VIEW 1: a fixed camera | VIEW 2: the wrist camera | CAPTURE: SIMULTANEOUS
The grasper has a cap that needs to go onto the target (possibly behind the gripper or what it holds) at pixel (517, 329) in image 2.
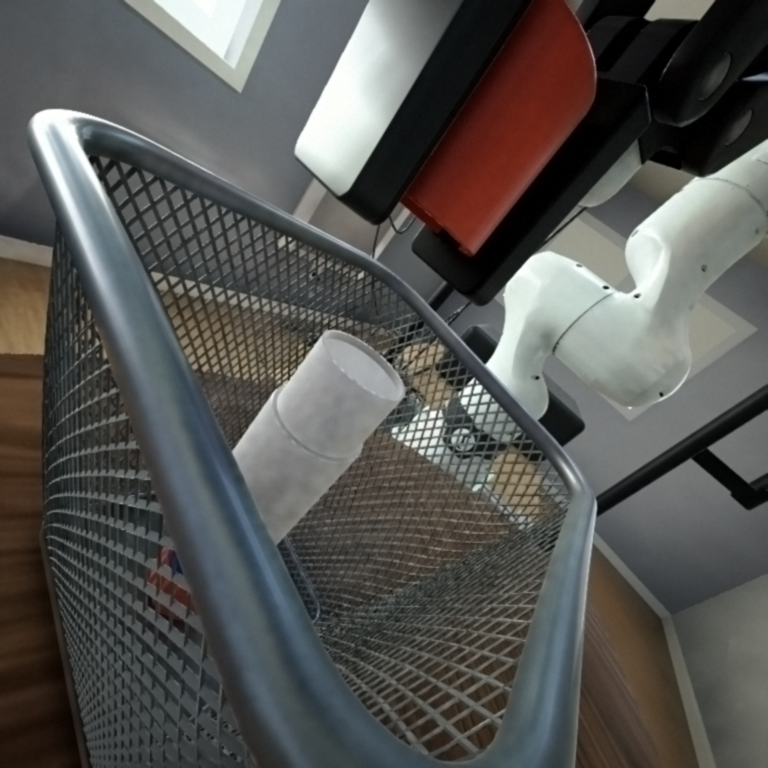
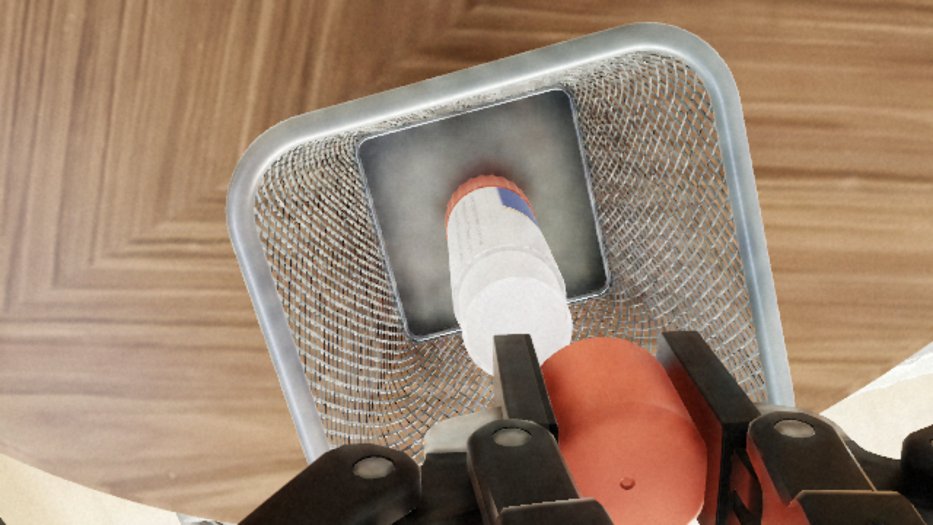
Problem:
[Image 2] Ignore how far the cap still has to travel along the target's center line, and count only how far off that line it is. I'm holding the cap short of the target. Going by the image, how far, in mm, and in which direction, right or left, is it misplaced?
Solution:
10.0 mm, right

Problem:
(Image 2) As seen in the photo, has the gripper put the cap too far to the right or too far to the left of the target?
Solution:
It has put it too far to the right.

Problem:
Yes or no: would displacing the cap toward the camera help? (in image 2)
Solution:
Yes
